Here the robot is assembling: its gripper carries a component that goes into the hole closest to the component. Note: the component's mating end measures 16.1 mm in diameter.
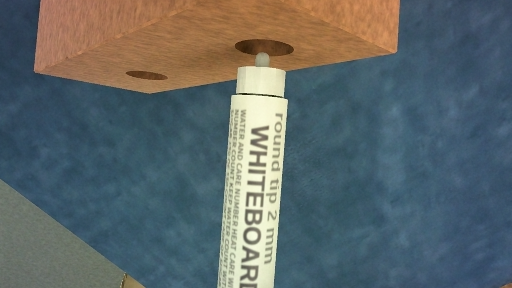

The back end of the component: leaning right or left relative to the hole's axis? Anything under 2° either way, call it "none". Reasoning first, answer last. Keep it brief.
Leading end at [263, 52]
50 mm back along its center line: [250, 226]
If it were straight, that would be at [250, 229]
The difference has a component of 1.0 px left
At about 3.54 px/mm, that's 1.0 / 3.54 = 0.3 mm
Its back end leans asin(0.3 / 50) = 0° that way
=> none

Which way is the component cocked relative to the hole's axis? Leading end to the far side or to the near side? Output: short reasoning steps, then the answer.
If it were straight, the component would be seen about 75° from end-on
It's seen about 80° from end-on
Its back end leans 80 - 75 = 5° to the far side, so its leading end points to the near side
=> Near side
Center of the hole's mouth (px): [264, 48]
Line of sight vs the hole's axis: 74°
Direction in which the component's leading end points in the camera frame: [0.07, -1.00, -0.04]
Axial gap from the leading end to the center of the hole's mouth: 1.9 mm
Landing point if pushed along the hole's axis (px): [263, 45]
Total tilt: 5°
